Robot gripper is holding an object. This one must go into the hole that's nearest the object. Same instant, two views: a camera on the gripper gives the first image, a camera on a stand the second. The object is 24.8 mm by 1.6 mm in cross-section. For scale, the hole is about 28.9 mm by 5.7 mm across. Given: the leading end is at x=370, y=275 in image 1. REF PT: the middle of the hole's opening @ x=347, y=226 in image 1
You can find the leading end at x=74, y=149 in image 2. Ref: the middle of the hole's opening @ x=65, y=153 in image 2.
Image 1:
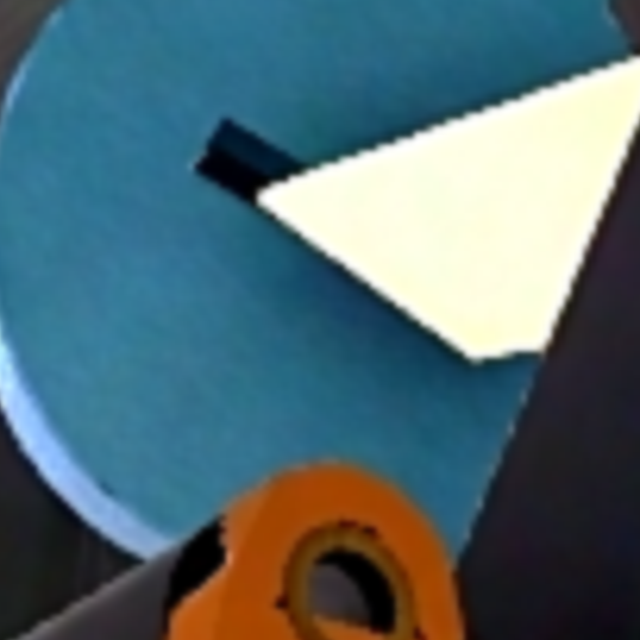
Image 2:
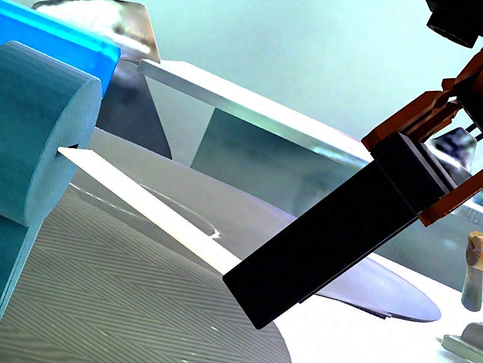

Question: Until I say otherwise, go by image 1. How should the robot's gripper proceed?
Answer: Tilt the object's tail end 17° to the left, pivoting on its leading end. Move the object 1.6 mm to the left and 4.9 mm toward the top of the picture. Then push it straight in.
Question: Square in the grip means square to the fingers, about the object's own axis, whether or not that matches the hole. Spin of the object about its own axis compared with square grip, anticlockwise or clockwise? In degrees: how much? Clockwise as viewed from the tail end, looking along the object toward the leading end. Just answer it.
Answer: clockwise, 1°
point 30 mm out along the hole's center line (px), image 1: x=403, y=168
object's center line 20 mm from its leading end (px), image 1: x=478, y=246
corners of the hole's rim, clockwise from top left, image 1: x=223, y=115, x=499, y=282, x=469, y=336, x=191, y=169
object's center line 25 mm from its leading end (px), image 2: x=123, y=186
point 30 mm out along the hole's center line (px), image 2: x=135, y=184
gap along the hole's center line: 3.6 mm
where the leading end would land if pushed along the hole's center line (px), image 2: x=66, y=146
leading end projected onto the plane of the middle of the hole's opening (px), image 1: x=364, y=281
